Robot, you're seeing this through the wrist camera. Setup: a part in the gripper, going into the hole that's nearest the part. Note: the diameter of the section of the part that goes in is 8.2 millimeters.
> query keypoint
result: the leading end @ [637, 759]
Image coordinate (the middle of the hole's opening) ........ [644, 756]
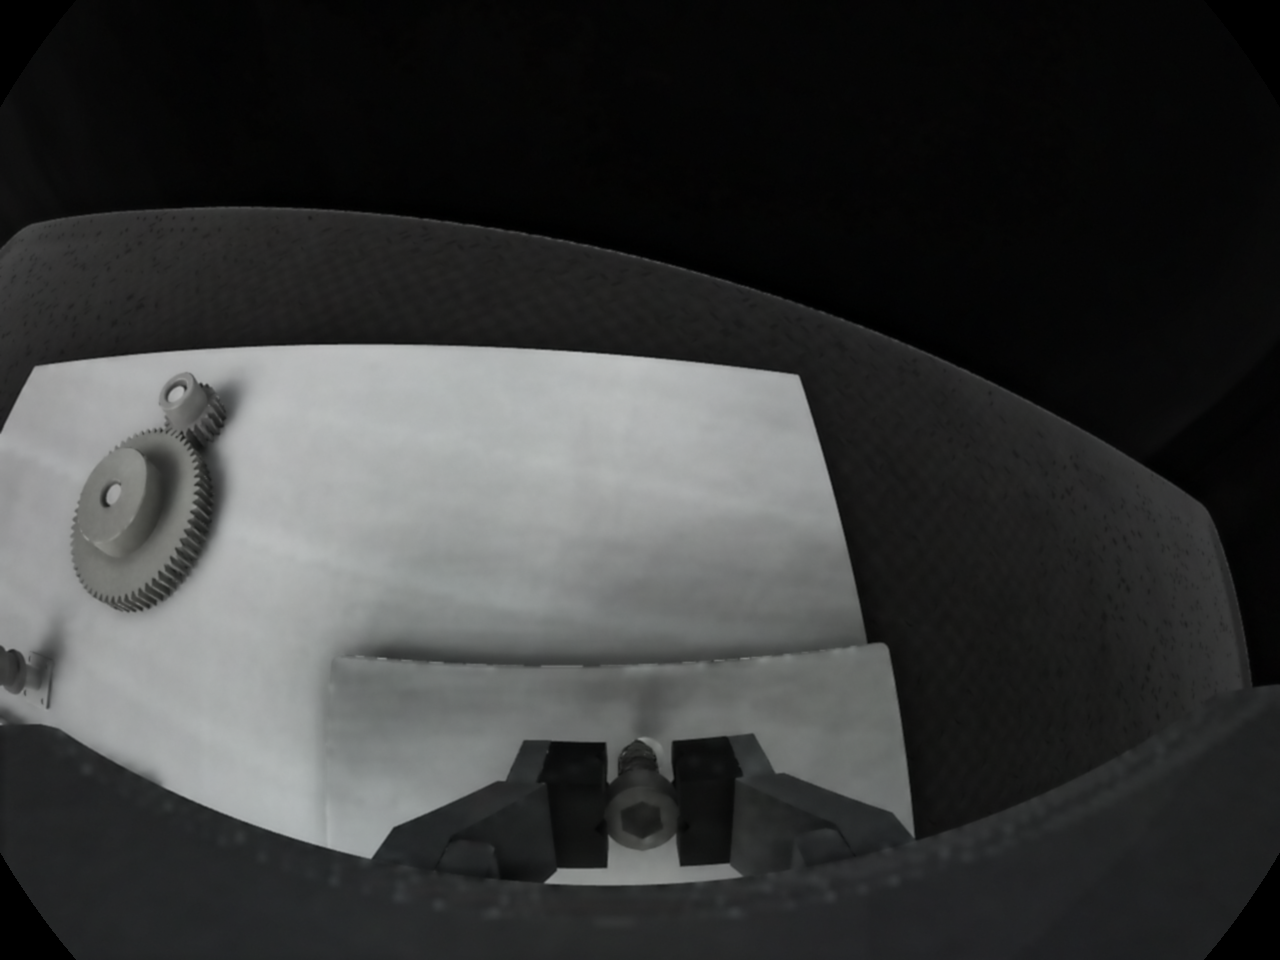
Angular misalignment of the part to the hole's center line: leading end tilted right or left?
Right
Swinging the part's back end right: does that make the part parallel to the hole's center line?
Yes
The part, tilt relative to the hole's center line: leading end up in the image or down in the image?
Up
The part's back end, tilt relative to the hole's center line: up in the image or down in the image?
Down
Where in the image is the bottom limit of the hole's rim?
[644, 774]
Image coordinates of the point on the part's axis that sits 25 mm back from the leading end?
[641, 811]
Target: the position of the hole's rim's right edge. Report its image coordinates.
[663, 755]
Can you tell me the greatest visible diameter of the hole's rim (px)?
38 px
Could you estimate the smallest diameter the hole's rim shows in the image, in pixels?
37 px
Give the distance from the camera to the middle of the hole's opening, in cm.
12.4 cm
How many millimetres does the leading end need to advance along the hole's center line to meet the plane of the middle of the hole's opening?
Can't tell exactly from nearly end-on: probably 1 to 14 mm. A look from the side would settle it.
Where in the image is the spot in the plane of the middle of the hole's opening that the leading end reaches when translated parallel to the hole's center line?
[629, 758]
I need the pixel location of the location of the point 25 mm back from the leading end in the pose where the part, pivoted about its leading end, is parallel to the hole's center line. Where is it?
[666, 761]
